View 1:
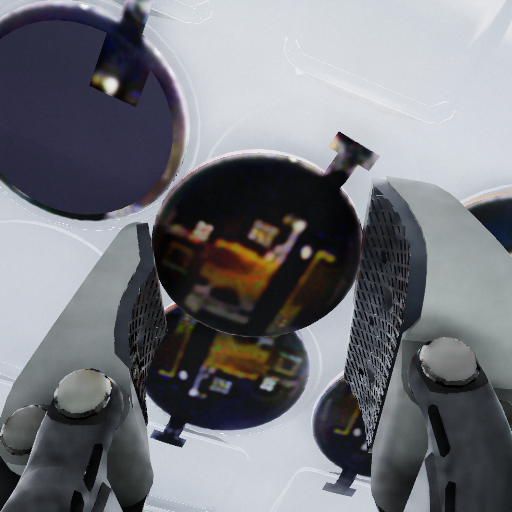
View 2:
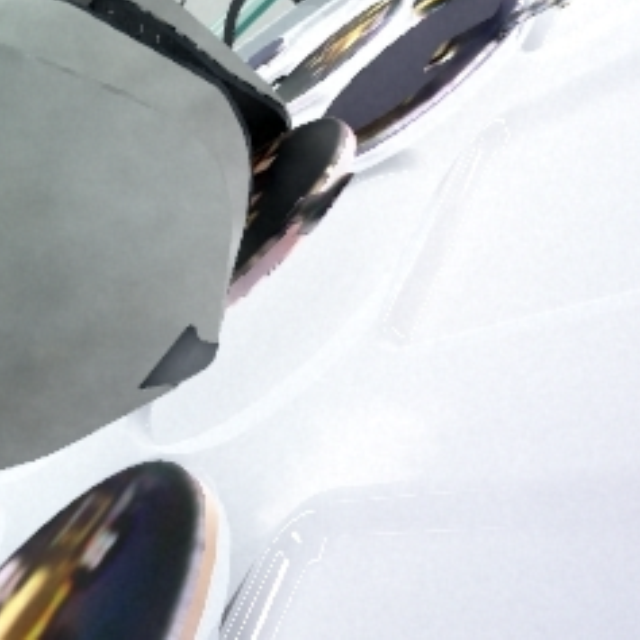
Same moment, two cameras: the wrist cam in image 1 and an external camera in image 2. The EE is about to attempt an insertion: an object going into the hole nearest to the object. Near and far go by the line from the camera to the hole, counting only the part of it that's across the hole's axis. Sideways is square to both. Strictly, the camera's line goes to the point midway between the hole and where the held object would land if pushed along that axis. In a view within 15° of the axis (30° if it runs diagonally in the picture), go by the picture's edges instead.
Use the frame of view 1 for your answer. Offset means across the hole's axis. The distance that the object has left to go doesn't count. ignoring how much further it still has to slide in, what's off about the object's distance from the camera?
it's too far
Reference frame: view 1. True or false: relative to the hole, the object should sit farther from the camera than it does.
False
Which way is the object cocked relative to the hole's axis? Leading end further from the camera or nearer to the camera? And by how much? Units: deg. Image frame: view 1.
Further, 1°
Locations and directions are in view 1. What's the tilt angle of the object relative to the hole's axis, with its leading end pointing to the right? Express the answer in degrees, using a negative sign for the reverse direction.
-1
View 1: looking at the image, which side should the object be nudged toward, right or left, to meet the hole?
right
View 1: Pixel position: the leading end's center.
[257, 247]
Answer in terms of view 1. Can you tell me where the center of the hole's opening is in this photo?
[310, 204]
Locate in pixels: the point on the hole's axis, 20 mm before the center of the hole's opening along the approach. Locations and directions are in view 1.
[316, 251]
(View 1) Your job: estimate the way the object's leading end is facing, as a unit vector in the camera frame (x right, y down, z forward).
[0.00, -0.51, 0.86]
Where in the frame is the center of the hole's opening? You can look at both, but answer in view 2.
[279, 277]
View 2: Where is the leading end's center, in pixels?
[232, 239]
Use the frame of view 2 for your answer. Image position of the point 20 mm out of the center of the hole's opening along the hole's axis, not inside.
[173, 163]
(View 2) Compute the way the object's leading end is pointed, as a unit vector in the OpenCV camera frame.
[0.63, 0.74, 0.25]
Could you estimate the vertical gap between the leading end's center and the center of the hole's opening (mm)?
4.3 mm
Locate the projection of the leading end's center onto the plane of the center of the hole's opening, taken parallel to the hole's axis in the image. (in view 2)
[252, 260]
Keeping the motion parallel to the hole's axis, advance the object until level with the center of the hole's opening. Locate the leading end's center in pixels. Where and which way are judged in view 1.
[257, 237]
